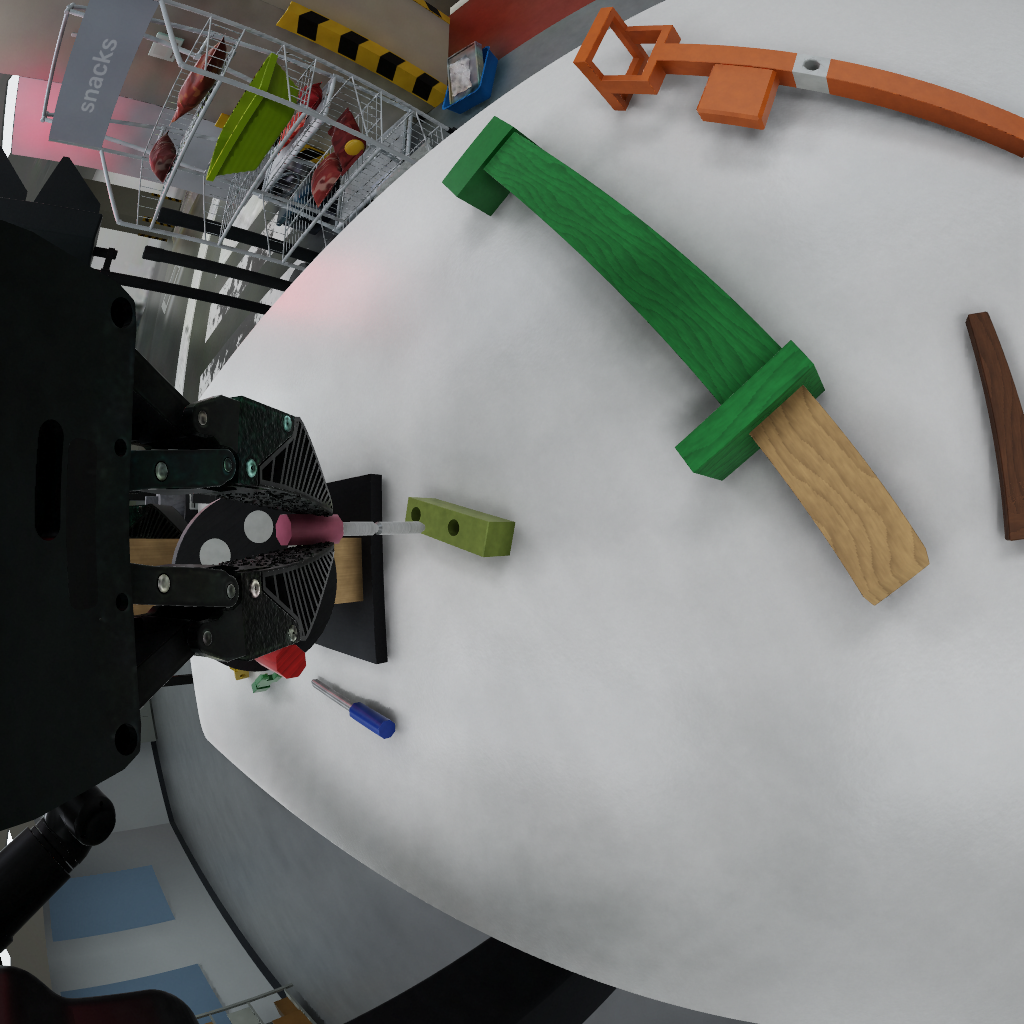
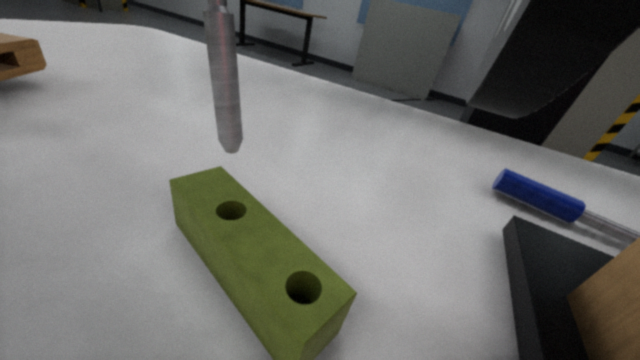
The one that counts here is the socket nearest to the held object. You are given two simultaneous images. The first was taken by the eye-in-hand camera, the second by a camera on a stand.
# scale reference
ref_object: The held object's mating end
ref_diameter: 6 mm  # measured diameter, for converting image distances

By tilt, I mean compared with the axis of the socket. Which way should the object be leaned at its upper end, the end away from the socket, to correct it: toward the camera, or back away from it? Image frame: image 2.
Toward the camera
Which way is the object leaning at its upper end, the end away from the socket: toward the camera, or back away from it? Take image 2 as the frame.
Back away from it
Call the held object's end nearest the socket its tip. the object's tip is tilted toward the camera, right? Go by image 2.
yes
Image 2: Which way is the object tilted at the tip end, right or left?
Right
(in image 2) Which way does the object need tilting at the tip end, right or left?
Left
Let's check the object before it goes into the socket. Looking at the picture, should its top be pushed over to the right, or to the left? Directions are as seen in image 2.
Right
